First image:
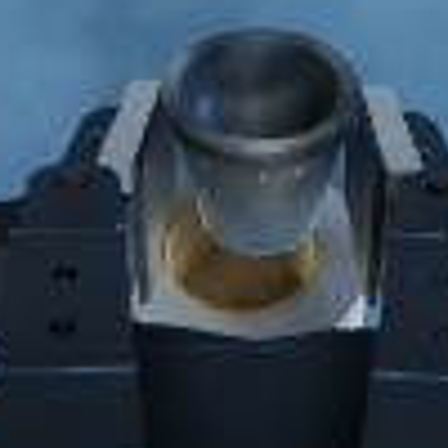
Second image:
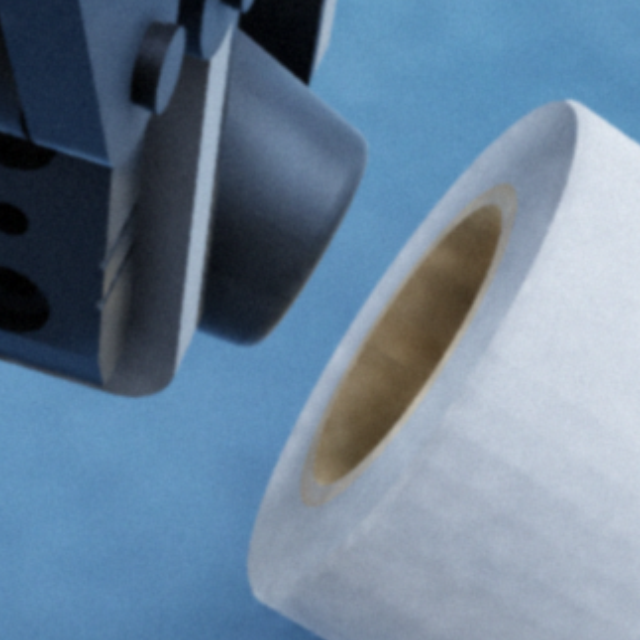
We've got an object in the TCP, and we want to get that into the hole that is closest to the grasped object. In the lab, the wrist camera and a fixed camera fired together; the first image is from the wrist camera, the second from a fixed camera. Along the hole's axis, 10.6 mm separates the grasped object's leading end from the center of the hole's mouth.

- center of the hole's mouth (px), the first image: [239, 250]
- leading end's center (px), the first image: [259, 216]
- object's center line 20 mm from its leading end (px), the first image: [260, 135]
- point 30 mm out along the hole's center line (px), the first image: [238, 143]
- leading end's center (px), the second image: [313, 247]
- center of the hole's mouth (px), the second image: [405, 343]
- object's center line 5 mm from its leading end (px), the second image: [261, 217]
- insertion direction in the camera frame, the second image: [0.80, 0.51, 0.30]
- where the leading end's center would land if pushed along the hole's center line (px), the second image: [416, 314]
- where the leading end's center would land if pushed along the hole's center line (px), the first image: [259, 250]

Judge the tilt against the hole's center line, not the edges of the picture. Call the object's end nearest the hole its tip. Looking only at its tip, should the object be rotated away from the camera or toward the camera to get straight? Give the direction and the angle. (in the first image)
Away from the camera, 4°

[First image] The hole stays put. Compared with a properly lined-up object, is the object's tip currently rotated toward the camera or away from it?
The tip is rotated 4° toward the camera.

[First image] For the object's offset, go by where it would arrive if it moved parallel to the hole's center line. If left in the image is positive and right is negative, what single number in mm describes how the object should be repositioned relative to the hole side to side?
+4 mm

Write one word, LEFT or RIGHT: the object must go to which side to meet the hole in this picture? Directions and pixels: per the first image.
LEFT
